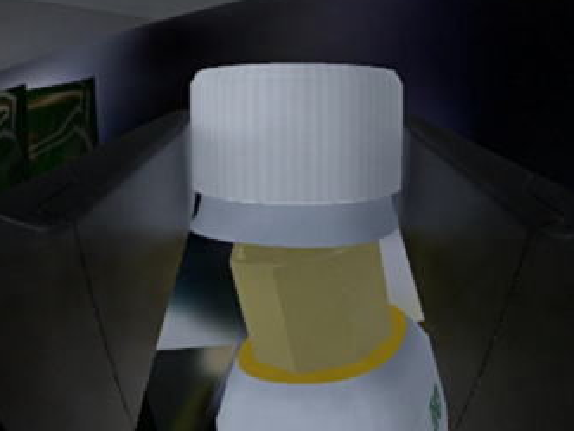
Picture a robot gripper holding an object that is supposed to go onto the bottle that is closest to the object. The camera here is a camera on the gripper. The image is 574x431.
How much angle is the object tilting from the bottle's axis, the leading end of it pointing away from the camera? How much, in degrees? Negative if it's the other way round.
-4
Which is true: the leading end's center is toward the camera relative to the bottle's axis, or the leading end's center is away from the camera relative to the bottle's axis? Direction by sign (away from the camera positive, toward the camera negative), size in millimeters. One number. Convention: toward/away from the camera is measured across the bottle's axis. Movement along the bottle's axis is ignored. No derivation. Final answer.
-11.7
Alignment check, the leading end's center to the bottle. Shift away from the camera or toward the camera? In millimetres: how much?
11.7 mm away
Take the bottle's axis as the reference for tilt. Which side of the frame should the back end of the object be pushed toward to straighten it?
Left
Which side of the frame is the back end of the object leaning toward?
Right
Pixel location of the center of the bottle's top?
(302, 237)
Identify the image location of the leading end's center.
(296, 221)
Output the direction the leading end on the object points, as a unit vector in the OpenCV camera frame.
[0.00, 0.99, 0.11]
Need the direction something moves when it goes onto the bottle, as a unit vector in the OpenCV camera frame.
[0.20, 0.96, 0.17]
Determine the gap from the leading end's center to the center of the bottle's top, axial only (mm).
6.7
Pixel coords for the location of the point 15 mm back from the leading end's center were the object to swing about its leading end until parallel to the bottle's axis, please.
(279, 139)
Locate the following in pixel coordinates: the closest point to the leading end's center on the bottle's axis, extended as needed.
(295, 205)
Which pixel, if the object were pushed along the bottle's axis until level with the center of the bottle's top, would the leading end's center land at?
(303, 256)
